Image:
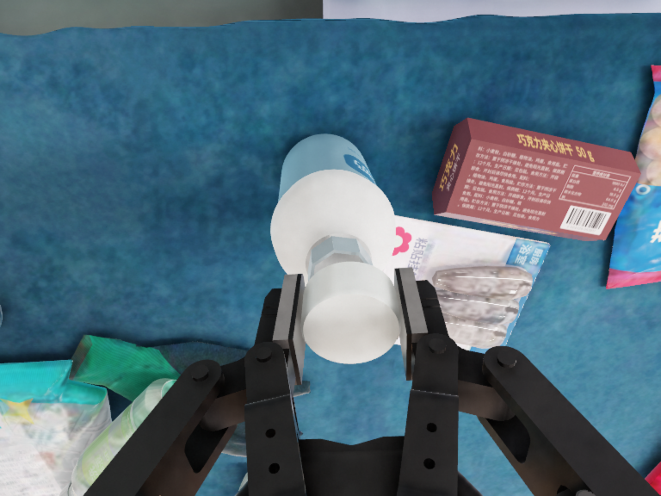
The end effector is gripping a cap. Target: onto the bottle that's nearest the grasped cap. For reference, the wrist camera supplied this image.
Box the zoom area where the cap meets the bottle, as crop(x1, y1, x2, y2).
crop(220, 160, 420, 360)
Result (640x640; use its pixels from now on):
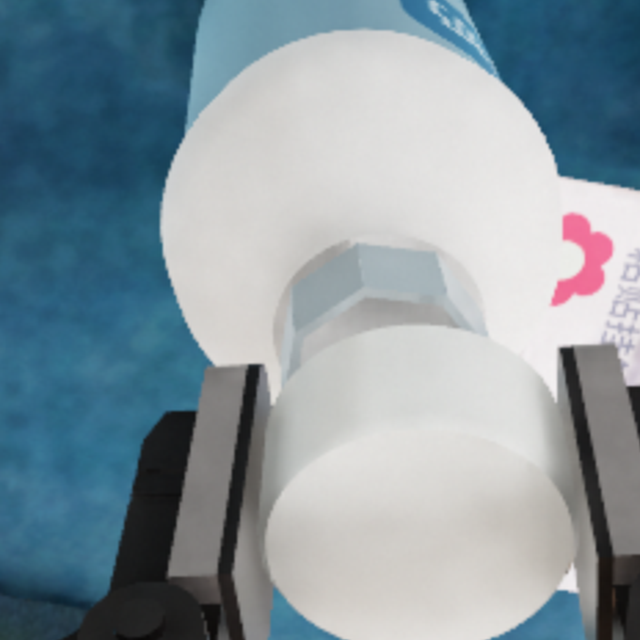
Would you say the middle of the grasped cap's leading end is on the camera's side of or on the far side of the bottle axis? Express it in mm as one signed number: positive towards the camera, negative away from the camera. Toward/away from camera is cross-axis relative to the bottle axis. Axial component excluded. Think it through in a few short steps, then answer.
Leading end at (414, 445), bottle at (387, 381)
Gap along the axis ≈ 27.4 mm
Pushed straight on, it lands at (394, 333)
Its miss has a component of 45.7 px towards the camera
Scale that way ≈ 6.19 px/mm
Offset = 45.7 / 6.19 = 7.4 mm
Answer: 7.4
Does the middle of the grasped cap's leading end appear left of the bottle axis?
no
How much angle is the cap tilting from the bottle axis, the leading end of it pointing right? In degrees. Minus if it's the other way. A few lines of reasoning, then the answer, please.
Leading end at (414, 445)
10 mm back along its center line: (417, 502)
If it were straight, that would be at (423, 494)
The difference has a component of 7.3 px left
At about 8.72 px/mm, that's 7.3 / 8.72 = 0.8 mm
Its rear end leans asin(0.8 / 10) = 5° that way, so its leading end points right
Answer: 5
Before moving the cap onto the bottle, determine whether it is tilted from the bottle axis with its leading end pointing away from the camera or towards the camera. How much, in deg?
towards, 6°
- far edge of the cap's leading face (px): (433, 551)
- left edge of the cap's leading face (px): (267, 462)
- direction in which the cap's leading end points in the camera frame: [0.00, -0.56, 0.83]
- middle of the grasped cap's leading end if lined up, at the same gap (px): (406, 497)
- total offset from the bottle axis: 7.7 mm
